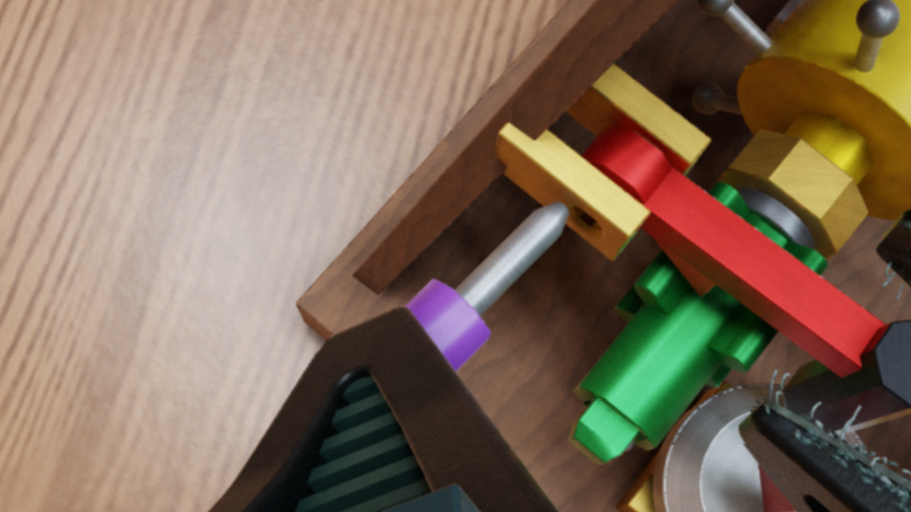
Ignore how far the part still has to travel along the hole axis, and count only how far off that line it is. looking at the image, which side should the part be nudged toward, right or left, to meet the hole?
right
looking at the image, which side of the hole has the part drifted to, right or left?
left
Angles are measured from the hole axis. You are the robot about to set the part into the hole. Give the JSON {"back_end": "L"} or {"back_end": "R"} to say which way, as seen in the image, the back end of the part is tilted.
{"back_end": "L"}
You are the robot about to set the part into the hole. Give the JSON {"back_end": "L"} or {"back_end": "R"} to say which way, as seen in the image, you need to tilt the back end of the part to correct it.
{"back_end": "R"}
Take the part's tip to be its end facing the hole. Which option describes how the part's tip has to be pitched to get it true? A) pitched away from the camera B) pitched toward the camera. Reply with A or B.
B
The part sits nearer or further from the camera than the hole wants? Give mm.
Nearer, 3 mm.
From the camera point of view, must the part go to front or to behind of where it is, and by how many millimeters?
To behind, 3 mm
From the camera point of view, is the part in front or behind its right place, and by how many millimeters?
In front, 3 mm
